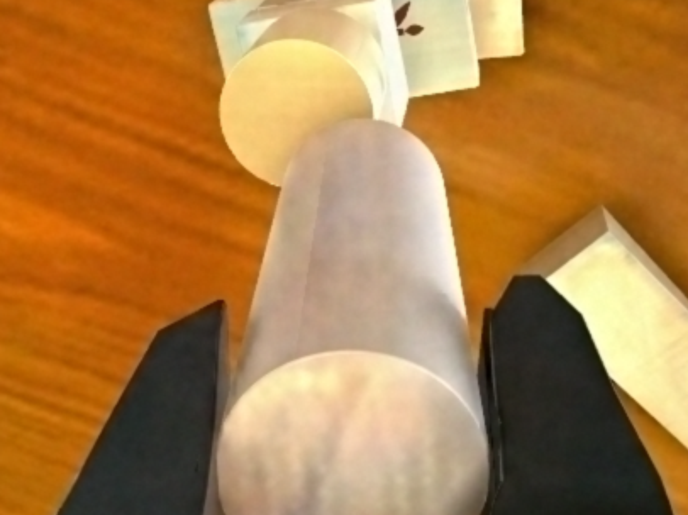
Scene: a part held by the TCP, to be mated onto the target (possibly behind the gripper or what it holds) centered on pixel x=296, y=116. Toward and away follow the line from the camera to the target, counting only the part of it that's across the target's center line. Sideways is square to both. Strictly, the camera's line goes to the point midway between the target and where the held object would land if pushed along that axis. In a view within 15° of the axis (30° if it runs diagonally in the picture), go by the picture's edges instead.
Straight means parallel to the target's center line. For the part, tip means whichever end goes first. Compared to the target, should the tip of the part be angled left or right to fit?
Right.
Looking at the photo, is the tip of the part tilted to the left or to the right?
To the left.
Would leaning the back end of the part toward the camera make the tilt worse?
Yes
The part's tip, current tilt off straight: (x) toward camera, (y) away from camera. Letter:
y
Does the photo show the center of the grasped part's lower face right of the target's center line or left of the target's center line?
Right
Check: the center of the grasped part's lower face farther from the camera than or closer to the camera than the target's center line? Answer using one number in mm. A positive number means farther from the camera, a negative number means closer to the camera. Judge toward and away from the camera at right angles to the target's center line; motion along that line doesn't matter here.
+6.7
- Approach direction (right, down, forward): [0.09, -0.36, 0.93]
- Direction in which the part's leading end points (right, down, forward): [0.01, -0.35, 0.94]
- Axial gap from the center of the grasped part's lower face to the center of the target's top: 8.1 mm
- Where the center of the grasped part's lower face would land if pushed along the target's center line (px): (367, 180)
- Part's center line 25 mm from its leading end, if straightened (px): (348, 250)
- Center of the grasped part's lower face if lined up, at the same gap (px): (289, 129)
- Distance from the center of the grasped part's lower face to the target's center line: 18.2 mm
